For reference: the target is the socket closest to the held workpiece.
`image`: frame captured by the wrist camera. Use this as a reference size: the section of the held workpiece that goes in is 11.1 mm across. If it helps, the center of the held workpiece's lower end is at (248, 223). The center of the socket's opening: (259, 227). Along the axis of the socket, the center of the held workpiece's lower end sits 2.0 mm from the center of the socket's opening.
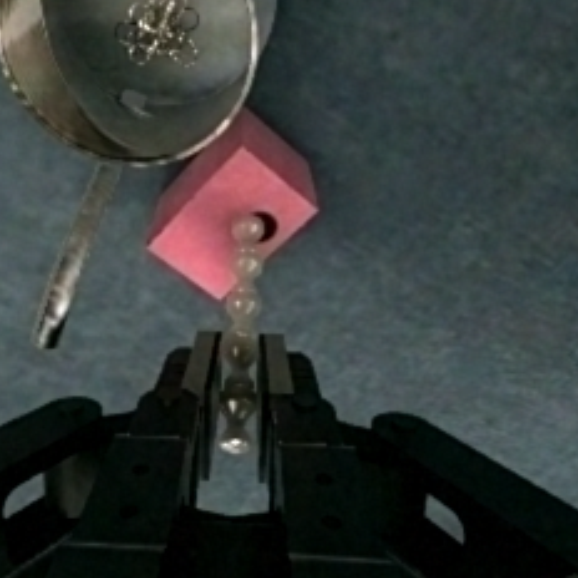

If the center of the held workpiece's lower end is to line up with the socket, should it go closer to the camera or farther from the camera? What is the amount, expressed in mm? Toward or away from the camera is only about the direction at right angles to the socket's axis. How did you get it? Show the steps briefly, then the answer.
Leading end at (248, 223), socket at (259, 227)
Gap along the axis ≈ 2.0 mm
Pushed straight in, it lands at (248, 221)
Its miss has a component of 6.4 px closer to the camera
Scale that way ≈ 2.5 px/mm
Offset = 6.4 / 2.5 = 2.6 mm
=> Farther, 2.6 mm
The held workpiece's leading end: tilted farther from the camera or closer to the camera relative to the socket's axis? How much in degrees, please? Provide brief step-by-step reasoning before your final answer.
If it were straight, the held workpiece would be seen about 29° from end-on
It's seen about 47° from end-on
Its tail end leans 47 - 29 = 18° farther from the camera, so its leading end points closer to the camera
=> Closer, 18 degrees
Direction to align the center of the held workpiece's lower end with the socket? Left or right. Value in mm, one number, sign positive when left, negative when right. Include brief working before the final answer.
Leading end at (248, 223), socket at (259, 227)
Gap along the axis ≈ 2.0 mm
Pushed straight in, it lands at (248, 221)
Its miss has a component of 11.7 px left
Scale that way ≈ 2.86 px/mm
Offset = 11.7 / 2.86 = 4.1 mm
=> -4.1
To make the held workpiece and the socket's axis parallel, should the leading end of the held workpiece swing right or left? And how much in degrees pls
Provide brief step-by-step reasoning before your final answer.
Leading end at (248, 223)
50 mm back along its center line: (240, 349)
If it were straight, that would be at (247, 313)
The difference has a component of 8.4 px left
At about 3.55 px/mm, that's 8.4 / 3.55 = 2.4 mm
Its tail end leans asin(2.4 / 50) = 3° that way, so its leading end points right
=> Left, 3 degrees
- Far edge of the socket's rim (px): (260, 241)
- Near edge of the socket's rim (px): (259, 212)
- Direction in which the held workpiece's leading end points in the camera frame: [0.07, -0.77, 0.64]
